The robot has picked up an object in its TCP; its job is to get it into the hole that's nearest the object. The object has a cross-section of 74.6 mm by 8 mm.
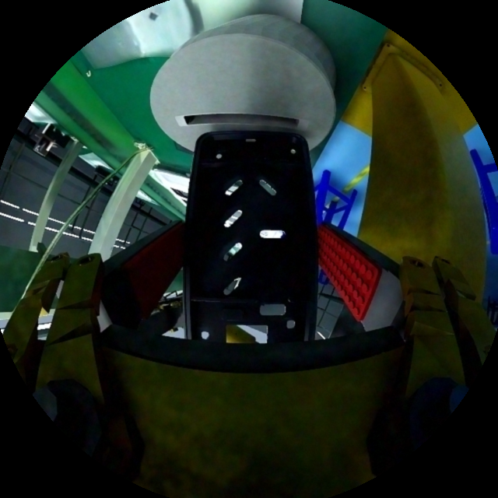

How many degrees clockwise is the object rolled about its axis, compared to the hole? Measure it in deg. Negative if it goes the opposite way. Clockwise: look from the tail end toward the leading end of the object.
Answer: 1
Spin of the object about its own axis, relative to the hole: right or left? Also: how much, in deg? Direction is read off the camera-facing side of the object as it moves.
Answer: Right, 1°
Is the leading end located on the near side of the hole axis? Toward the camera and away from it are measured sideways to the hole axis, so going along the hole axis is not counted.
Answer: No
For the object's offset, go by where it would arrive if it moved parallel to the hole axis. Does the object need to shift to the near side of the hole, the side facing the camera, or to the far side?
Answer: near
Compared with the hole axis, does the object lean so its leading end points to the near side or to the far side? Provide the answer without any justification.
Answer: Far side
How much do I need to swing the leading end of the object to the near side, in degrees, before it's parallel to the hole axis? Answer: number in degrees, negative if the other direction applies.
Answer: 2
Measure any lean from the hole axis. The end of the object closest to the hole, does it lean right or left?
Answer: It leans left.
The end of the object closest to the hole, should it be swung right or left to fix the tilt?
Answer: It should be swung right.
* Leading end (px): (252, 133)
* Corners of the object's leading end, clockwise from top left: (202, 131), (301, 133), (298, 140), (205, 138)
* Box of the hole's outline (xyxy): [183, 116, 299, 129]
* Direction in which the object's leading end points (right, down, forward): [0.01, -1.00, 0.10]
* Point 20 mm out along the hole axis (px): (235, 140)
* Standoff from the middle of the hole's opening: 0.005 m
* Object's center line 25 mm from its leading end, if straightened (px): (248, 162)
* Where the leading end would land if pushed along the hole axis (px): (252, 128)
